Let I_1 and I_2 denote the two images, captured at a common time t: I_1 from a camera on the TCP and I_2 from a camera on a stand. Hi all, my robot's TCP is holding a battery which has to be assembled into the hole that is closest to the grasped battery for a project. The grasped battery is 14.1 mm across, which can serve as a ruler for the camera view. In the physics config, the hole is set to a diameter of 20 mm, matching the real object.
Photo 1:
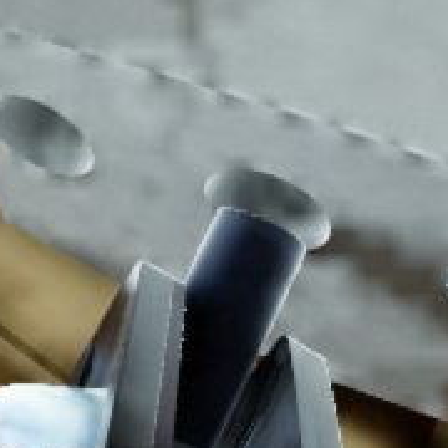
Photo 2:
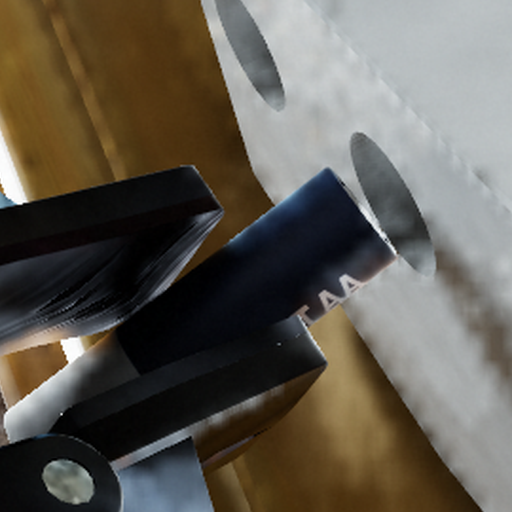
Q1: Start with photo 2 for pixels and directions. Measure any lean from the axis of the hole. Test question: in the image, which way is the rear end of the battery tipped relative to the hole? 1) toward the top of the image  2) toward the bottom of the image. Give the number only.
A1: 2
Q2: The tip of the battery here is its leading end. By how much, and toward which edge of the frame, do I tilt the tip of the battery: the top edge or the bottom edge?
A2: 9° toward the bottom edge
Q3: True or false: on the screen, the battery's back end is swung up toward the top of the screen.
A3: False
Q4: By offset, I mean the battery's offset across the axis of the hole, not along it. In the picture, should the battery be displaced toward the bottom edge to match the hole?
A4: Yes
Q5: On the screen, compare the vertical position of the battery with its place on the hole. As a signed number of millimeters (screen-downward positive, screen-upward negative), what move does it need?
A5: +0.9 mm
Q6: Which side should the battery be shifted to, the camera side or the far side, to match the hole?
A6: The far side, 2.1 mm.
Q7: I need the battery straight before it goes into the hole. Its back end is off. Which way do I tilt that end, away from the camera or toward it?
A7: Toward the camera.
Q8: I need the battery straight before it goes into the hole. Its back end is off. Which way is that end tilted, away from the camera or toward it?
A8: Away from the camera.
